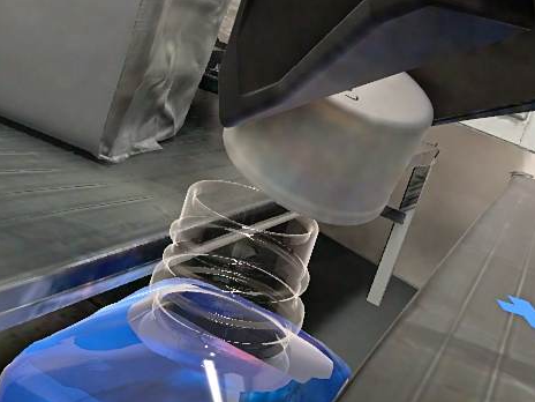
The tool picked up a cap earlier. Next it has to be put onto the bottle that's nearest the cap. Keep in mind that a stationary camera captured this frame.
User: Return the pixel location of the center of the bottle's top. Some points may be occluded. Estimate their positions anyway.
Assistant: (254,205)

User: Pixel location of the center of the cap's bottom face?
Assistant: (305,163)

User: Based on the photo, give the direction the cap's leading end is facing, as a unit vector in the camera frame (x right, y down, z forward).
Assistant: [-0.42, 0.80, 0.43]

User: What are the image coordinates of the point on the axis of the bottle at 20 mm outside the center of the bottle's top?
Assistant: (280,128)

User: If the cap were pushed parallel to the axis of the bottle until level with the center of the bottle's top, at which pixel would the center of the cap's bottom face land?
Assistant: (284,224)

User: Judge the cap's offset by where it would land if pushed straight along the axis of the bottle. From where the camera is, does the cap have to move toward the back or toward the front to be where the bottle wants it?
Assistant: back

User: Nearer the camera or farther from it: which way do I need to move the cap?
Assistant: Farther from it.

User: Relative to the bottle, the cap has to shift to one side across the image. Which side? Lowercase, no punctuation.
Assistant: left

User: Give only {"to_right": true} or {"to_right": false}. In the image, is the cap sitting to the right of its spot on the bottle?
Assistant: {"to_right": true}

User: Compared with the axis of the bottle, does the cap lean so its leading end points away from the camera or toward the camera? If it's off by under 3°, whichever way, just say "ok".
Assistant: Away

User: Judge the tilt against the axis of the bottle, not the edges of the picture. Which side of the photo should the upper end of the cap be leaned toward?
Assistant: The left.

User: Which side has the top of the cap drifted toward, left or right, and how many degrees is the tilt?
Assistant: Right, 8°
